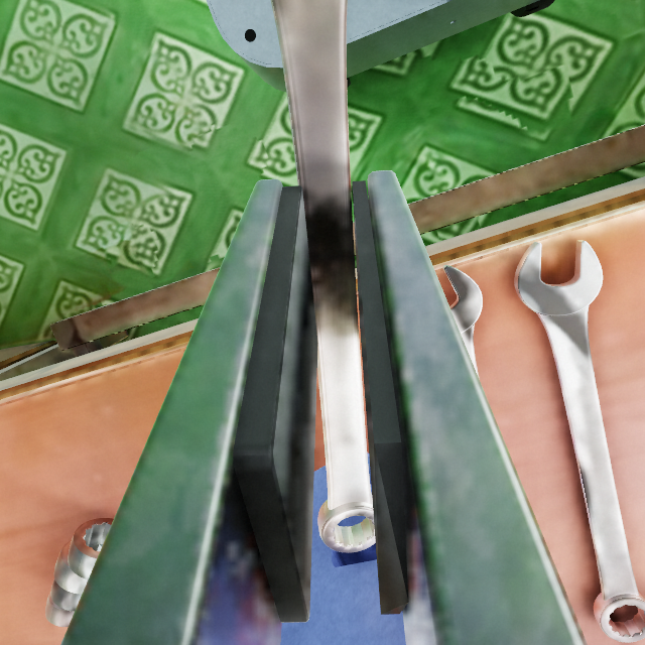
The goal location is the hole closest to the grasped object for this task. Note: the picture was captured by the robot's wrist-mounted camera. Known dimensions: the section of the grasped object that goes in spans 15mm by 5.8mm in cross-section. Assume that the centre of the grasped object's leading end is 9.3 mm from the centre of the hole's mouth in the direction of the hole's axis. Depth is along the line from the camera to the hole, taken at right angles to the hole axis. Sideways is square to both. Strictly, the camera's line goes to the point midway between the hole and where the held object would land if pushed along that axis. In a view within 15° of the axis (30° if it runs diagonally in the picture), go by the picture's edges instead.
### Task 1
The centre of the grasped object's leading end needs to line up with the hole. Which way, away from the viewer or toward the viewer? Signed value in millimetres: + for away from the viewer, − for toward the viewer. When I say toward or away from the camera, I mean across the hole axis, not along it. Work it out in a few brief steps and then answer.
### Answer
Leading end at [353, 544], hole at [361, 549]
Gap along the axis ≈ 9.3 mm
Pushed straight in, it lands at [364, 565]
Its miss has a component of 14.5 px toward the viewer
Scale that way ≈ 3.76 px/mm
Offset = 14.5 / 3.76 = 3.9 mm
Answer: 3.9
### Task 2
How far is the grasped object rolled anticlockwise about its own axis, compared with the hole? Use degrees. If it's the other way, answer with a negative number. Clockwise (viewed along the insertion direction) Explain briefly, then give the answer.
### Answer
Across its leading end, its midline runs from [334, 547] to [372, 540]
Matched to the hole, that would run from [334, 545] to [373, 543]
So it's rolled about 9° anticlockwise
Answer: 9
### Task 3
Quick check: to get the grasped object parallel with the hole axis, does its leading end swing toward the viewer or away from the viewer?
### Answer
away
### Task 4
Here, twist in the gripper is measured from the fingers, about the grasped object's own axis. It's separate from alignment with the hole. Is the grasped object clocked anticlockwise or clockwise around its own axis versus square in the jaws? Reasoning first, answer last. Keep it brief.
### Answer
Across its leading end, its midline runs from [334, 547] to [372, 540]
Square in the fingers, that would run from [334, 544] to [373, 543]
So it's rolled about 10° anticlockwise
Answer: anticlockwise
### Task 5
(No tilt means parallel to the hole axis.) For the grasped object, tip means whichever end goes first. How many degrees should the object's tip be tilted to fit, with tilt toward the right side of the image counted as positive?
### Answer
14°
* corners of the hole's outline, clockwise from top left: [331, 543], [391, 531], [394, 556], [331, 568]
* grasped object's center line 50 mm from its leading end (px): [337, 361]
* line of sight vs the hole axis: 34°
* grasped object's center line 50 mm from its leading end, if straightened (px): [276, 390]
